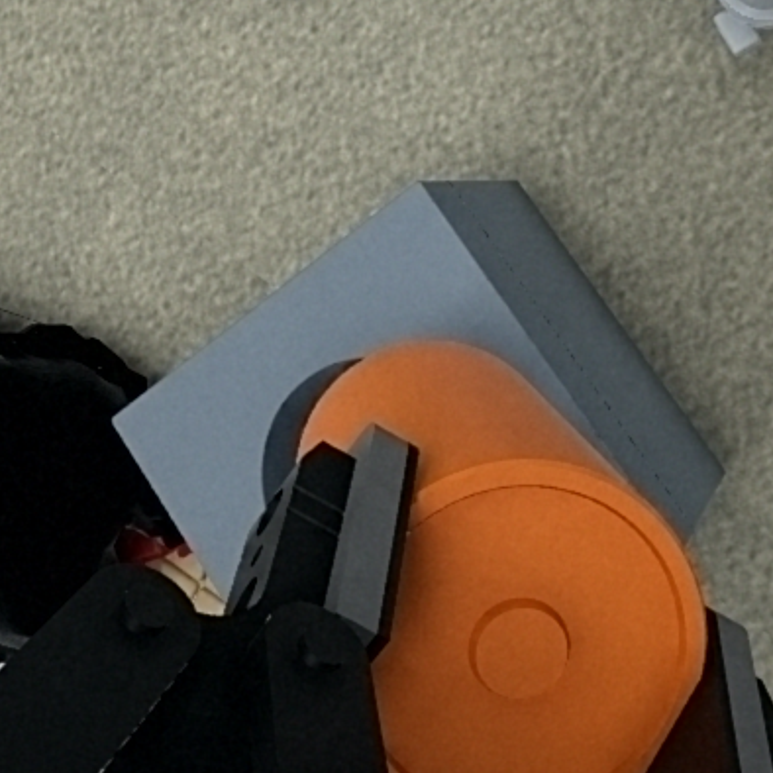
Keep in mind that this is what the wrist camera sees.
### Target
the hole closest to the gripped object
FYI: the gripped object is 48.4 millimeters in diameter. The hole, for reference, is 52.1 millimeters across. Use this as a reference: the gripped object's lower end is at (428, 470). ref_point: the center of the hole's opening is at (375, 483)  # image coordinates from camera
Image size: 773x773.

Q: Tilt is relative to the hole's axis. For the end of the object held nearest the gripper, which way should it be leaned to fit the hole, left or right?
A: left
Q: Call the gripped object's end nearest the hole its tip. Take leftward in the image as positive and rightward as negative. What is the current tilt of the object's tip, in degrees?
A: 26°
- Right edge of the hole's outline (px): (496, 492)
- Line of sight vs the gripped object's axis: 18 degrees
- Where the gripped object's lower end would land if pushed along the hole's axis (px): (478, 438)
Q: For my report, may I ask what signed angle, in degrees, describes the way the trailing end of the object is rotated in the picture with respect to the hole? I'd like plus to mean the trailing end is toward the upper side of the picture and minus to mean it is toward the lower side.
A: -4°
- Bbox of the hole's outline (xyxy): [261, 358, 496, 607]
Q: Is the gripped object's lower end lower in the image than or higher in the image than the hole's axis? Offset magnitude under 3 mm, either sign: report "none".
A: Higher
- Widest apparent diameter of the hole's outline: 253 px
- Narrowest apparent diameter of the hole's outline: 228 px
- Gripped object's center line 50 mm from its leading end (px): (477, 566)
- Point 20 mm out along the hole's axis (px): (339, 504)
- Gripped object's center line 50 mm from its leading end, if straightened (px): (323, 539)
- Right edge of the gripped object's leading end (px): (558, 463)
